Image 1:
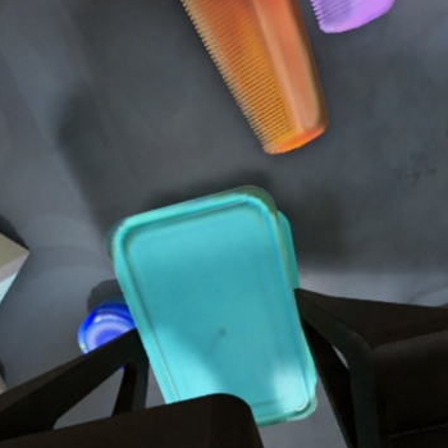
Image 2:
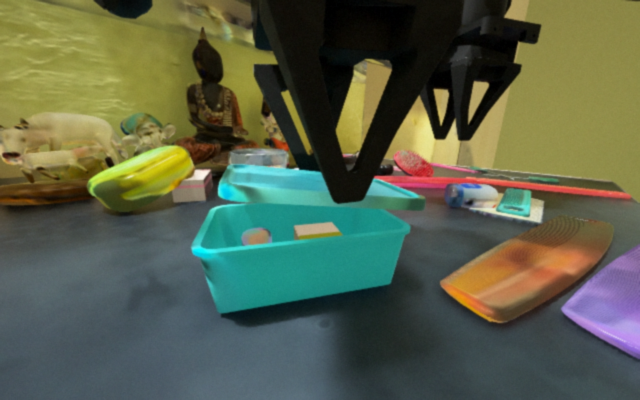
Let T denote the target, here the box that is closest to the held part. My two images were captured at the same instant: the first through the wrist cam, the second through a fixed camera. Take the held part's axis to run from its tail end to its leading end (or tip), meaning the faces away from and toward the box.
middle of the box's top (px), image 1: (237, 326)
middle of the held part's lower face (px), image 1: (221, 324)
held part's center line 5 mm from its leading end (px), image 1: (220, 329)
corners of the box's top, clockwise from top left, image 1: (131, 240), (286, 203), (318, 392), (201, 417)
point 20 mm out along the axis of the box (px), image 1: (239, 351)
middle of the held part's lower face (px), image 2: (319, 189)
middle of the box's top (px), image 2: (302, 216)
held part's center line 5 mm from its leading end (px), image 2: (321, 181)
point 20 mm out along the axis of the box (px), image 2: (302, 182)
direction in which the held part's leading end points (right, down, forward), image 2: [-0.14, 0.96, 0.24]
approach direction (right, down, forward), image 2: [-0.02, 0.96, 0.28]
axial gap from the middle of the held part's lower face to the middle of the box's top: 14.1 mm
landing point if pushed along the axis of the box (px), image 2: (319, 211)
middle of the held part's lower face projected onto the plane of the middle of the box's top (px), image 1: (221, 309)
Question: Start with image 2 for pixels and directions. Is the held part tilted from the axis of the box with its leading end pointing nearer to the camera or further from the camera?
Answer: nearer
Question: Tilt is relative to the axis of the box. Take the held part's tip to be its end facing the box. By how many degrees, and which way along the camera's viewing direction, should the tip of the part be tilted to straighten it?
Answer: 2° away from the camera
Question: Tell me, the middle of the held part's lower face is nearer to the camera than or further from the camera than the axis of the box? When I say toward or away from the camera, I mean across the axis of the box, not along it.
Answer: further
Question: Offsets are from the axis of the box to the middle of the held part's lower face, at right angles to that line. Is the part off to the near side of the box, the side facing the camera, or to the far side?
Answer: far
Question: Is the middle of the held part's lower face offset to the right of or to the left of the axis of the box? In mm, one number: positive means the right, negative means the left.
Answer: 10.2
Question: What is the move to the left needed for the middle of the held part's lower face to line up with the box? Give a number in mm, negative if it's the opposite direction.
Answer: 10.2
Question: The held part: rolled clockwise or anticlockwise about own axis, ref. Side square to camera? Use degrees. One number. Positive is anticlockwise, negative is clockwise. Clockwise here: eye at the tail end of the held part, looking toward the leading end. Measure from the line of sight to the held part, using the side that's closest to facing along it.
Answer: 18
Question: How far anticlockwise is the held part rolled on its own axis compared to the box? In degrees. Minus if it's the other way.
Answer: 1
